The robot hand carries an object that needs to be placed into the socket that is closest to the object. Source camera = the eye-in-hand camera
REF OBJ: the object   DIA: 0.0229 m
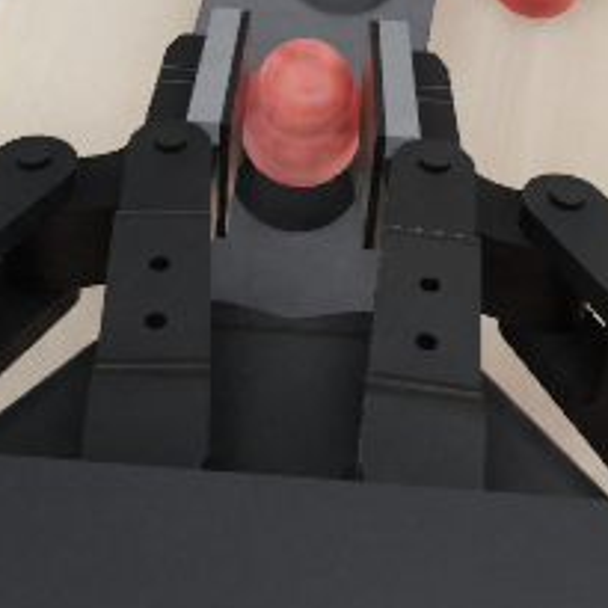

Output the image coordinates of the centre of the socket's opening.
[296, 167]

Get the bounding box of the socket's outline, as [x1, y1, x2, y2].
[230, 106, 362, 232]

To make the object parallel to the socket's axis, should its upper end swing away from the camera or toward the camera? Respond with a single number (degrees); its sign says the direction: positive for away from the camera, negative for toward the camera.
5.3

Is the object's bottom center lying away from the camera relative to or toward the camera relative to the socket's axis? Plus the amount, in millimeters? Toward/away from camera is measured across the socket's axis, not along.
Toward, 3 mm

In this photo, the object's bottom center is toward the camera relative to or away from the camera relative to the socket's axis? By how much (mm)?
Toward, 3 mm

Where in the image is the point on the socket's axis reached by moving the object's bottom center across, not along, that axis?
[302, 115]

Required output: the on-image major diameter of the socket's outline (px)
133 px

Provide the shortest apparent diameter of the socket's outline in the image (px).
125 px

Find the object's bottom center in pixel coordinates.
[300, 129]

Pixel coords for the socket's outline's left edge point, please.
[230, 159]

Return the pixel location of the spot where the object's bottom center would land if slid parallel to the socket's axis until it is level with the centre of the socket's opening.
[294, 180]
